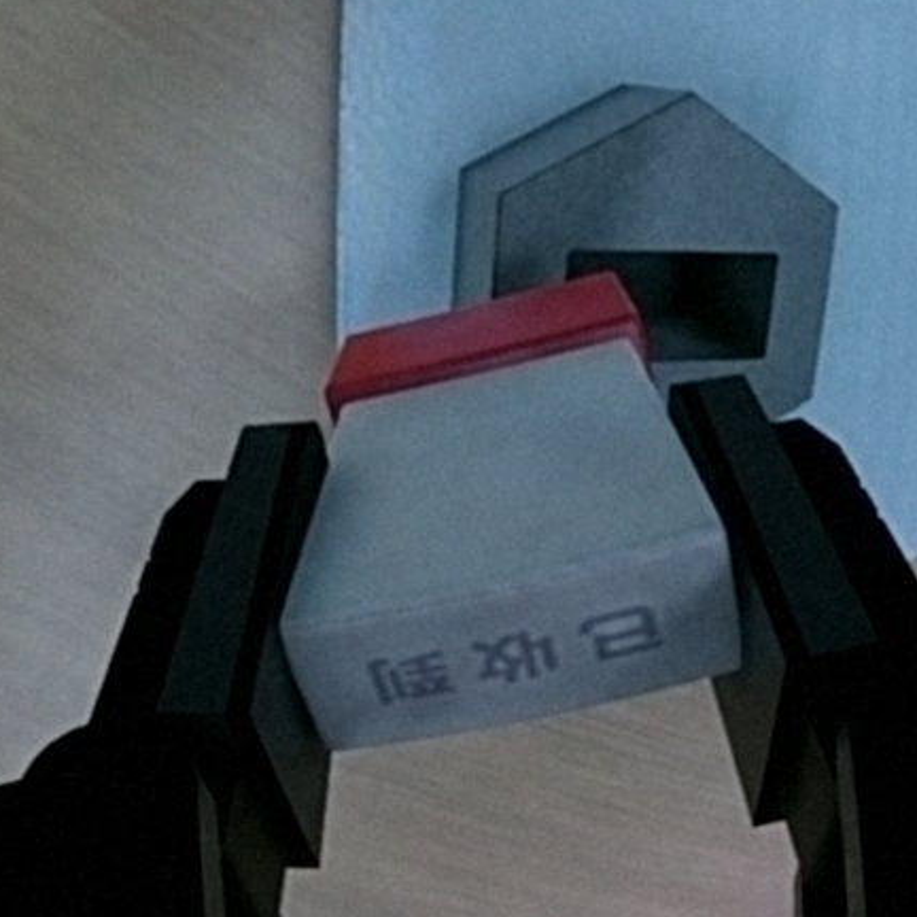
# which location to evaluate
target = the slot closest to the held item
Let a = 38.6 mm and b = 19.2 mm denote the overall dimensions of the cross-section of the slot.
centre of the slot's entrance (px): (672, 307)
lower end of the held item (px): (493, 364)
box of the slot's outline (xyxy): [557, 249, 779, 364]
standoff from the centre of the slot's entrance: 19.7 mm
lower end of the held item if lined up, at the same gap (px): (724, 341)
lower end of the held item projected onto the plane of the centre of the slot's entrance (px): (466, 324)
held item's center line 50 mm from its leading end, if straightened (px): (614, 539)
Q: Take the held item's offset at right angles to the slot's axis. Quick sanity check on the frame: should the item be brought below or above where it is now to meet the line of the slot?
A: Above
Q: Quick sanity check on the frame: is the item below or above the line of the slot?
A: Below
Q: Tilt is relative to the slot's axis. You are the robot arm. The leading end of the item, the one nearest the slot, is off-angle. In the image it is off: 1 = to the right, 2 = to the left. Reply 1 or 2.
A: 1
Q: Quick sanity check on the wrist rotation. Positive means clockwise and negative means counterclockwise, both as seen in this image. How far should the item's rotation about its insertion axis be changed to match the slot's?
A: 18°
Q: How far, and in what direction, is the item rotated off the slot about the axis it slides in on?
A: 18 degrees counterclockwise
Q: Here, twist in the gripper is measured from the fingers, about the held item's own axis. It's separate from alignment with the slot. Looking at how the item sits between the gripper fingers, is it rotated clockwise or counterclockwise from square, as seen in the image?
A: Counterclockwise
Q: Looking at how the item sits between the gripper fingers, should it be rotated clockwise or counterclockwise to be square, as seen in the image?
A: Clockwise
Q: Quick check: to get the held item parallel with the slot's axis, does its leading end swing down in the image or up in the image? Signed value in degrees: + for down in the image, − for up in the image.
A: +1
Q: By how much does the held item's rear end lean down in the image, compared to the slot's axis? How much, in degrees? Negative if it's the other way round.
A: +1
